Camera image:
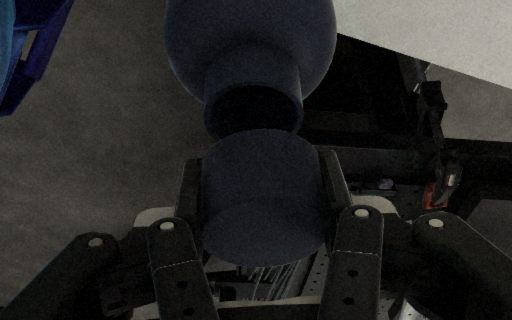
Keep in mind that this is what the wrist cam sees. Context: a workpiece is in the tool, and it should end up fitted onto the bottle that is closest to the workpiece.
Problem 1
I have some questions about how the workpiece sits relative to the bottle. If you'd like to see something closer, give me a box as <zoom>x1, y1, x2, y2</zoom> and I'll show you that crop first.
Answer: <zoom>150, 50, 370, 270</zoom>
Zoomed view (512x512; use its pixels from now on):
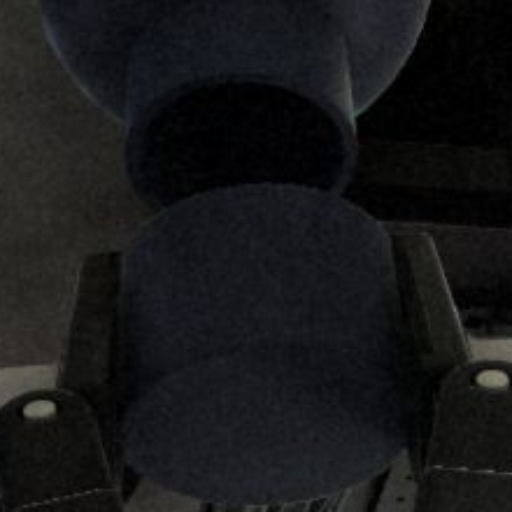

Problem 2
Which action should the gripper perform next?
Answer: Shift the workpiece 1.6 mm left and 6.7 mm towards the camera. Then guide it straight on.
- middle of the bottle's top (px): (241, 159)
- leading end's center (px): (257, 274)
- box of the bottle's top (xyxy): [123, 71, 356, 235]
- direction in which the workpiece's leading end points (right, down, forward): [-0.05, -0.77, 0.63]
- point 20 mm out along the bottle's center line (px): (245, 257)
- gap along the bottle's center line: 17.8 mm
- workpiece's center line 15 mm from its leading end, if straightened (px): (260, 355)
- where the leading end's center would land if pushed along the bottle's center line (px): (253, 188)
